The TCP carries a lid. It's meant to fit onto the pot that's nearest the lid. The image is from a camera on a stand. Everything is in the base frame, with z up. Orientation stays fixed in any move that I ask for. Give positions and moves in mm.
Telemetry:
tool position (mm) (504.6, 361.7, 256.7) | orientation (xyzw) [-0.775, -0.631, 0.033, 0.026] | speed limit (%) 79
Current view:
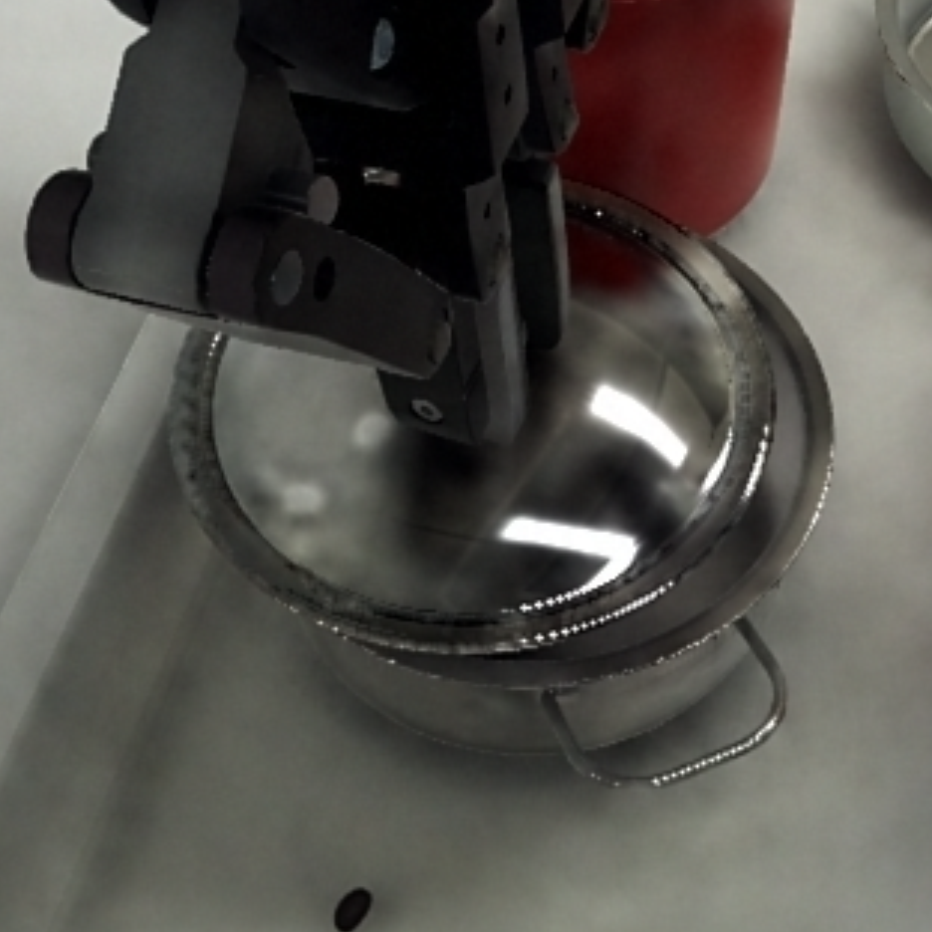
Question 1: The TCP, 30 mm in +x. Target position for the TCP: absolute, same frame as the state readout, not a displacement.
(534.6, 361.7, 256.7)
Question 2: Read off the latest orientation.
[-0.775, -0.631, 0.033, 0.026]
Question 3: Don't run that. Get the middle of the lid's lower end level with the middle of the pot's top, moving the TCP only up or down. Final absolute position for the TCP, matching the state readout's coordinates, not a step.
(504.6, 361.7, 252.5)
